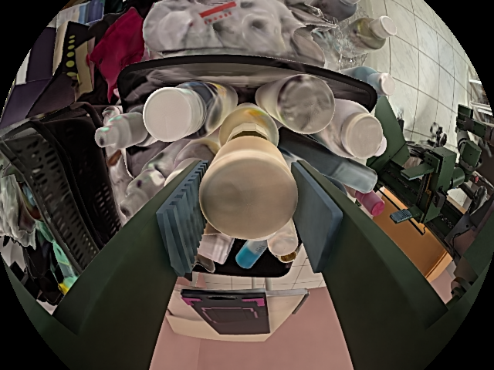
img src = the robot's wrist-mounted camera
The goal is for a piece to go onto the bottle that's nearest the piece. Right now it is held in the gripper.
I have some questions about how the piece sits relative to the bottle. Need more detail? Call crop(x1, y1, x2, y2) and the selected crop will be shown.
crop(180, 90, 310, 220)
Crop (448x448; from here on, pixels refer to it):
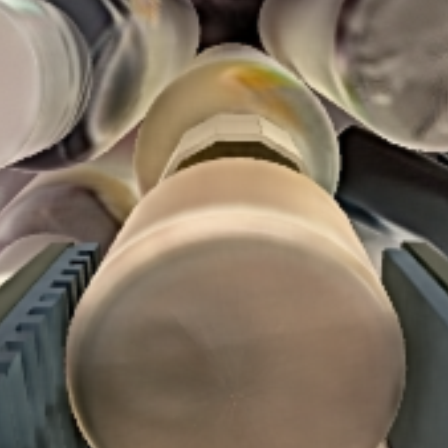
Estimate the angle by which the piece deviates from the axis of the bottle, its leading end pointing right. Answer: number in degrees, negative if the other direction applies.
0
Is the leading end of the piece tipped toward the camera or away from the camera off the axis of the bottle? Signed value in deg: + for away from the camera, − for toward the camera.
2
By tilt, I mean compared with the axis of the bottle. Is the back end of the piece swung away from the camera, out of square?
No
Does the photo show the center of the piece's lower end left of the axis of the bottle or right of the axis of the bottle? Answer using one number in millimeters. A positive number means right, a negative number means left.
-0.2
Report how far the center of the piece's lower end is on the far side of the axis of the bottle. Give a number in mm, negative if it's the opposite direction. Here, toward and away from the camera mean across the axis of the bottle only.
2.1
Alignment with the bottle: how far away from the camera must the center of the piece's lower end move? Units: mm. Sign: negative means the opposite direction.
-2.1
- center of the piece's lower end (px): (237, 283)
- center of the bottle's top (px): (237, 217)
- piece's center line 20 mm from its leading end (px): (239, 341)
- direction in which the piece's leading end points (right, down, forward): [0.00, -0.43, 0.90]
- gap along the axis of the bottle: 27.2 mm
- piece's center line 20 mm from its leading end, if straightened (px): (239, 347)
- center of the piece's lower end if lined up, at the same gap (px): (238, 270)
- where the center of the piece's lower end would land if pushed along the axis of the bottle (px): (236, 227)
